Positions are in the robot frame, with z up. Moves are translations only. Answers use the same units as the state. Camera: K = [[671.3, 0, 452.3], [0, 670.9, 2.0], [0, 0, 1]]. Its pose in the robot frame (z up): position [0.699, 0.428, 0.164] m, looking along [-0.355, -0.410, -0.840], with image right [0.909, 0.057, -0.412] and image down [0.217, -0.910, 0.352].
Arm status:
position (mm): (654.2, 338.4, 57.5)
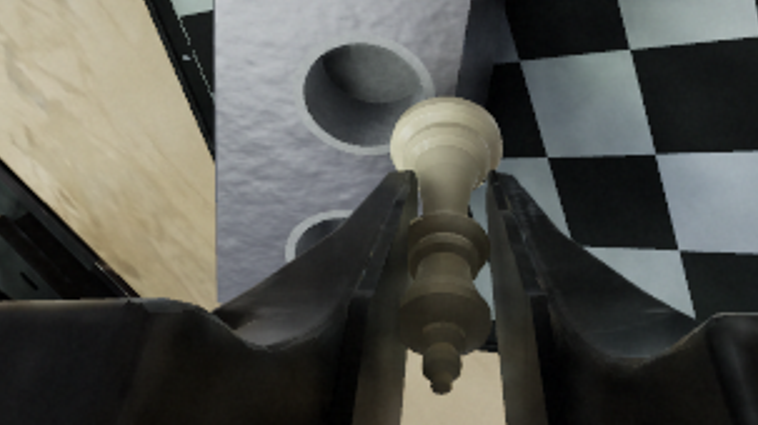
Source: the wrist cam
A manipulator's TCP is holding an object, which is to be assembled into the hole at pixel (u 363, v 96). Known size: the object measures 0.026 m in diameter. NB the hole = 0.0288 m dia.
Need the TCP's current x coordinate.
654.2 mm
